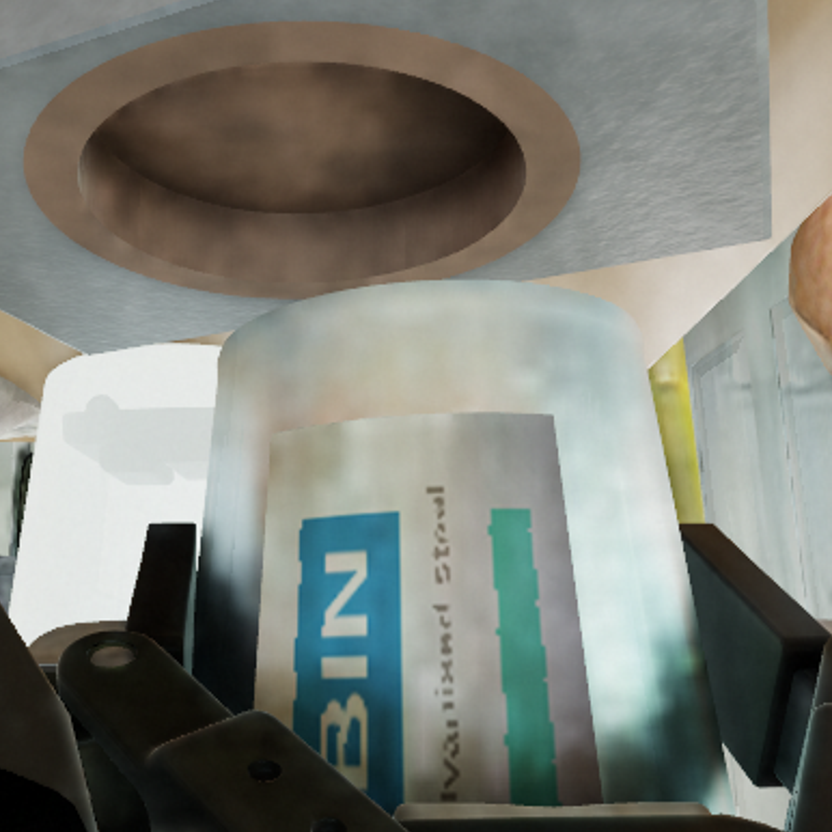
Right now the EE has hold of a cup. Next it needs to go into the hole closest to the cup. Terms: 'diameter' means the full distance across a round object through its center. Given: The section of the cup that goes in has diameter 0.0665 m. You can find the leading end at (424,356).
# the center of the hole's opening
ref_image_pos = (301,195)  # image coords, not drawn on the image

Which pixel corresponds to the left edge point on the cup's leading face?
(219,363)

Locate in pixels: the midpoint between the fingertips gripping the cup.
(417,556)

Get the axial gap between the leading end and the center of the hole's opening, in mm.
23 mm

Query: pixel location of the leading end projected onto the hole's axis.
(302,336)

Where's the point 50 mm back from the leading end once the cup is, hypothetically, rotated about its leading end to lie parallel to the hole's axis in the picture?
(436,683)

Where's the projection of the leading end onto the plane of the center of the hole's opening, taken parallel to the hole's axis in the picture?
(420,221)

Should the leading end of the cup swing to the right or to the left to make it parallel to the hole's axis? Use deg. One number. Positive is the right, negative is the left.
1

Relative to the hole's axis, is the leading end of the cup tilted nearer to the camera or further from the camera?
Nearer

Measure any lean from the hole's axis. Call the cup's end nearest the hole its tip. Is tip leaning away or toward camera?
toward

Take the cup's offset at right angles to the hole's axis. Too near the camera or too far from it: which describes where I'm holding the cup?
Too far from it.
